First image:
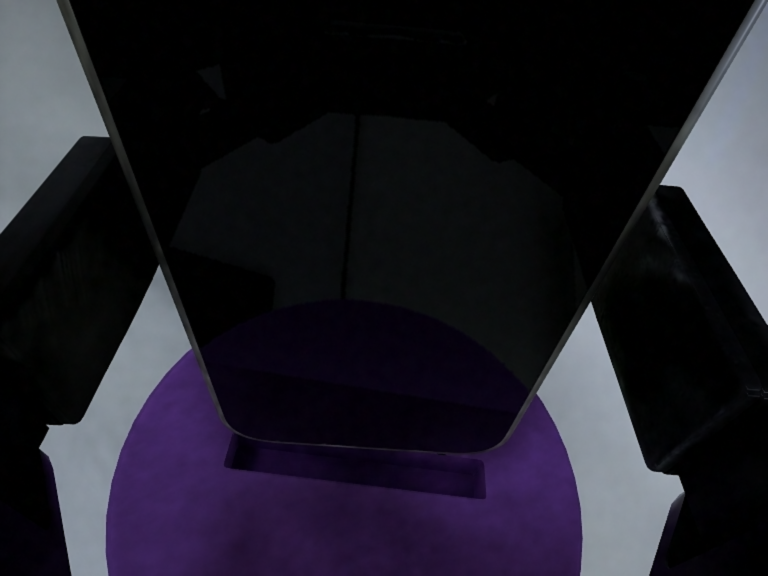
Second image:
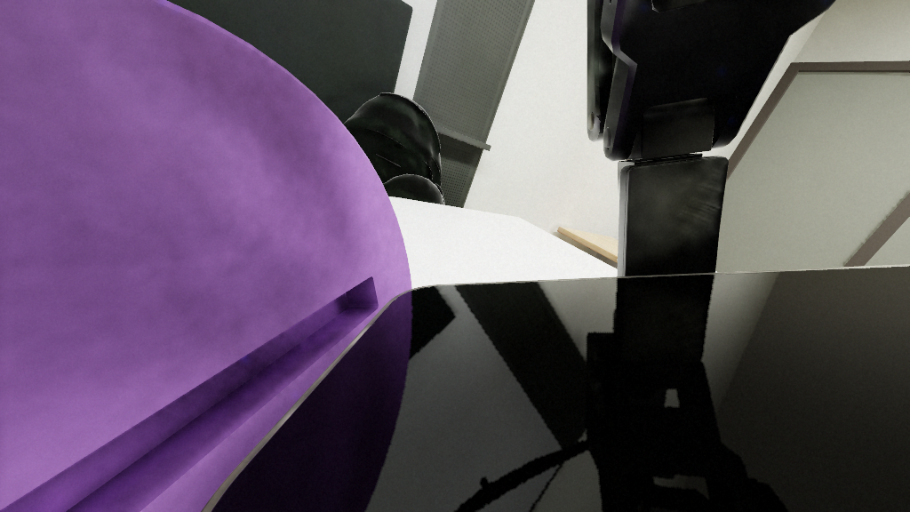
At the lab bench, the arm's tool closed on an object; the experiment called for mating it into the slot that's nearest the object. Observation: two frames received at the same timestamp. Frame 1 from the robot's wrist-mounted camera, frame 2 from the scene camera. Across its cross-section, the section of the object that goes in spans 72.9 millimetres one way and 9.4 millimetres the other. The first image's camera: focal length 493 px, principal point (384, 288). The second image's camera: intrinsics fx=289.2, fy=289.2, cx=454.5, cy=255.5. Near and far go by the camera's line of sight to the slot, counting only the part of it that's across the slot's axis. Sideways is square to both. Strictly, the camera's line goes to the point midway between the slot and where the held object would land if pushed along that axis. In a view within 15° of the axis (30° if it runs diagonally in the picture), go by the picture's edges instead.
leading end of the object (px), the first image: (364, 433)
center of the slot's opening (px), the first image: (358, 463)
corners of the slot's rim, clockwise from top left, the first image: (234, 428), (484, 460), (486, 499), (222, 467)
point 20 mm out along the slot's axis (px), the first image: (366, 433)
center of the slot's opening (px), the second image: (286, 358)
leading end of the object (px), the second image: (341, 374)
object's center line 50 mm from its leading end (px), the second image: (601, 383)
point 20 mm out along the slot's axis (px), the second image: (365, 364)
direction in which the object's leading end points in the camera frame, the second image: [-0.97, 0.06, 0.22]
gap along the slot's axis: 0.0135 m
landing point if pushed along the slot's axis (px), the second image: (290, 370)
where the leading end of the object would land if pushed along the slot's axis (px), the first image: (359, 453)
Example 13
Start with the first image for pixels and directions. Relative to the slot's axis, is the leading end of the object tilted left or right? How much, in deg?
right, 4 degrees
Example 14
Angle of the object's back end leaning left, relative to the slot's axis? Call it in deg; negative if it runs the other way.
4
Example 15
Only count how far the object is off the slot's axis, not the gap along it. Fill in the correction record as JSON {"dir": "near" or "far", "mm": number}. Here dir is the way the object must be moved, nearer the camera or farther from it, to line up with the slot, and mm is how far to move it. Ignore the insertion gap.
{"dir": "near", "mm": 3.1}
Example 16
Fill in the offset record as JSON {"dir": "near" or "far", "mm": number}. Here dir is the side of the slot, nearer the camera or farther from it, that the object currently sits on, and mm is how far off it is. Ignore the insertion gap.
{"dir": "far", "mm": 3.1}
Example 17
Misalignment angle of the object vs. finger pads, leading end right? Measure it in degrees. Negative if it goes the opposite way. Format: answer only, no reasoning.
0
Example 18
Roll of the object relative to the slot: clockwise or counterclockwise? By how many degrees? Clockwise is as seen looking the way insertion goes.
counterclockwise, 2 degrees
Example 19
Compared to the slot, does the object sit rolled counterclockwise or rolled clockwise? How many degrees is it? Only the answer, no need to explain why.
counterclockwise, 2 degrees
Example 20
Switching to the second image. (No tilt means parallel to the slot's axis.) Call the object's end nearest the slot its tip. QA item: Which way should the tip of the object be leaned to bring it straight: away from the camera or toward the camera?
The tip should be leaned 3° away from the camera.
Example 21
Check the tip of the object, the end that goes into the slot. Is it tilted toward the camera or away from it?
Toward the camera
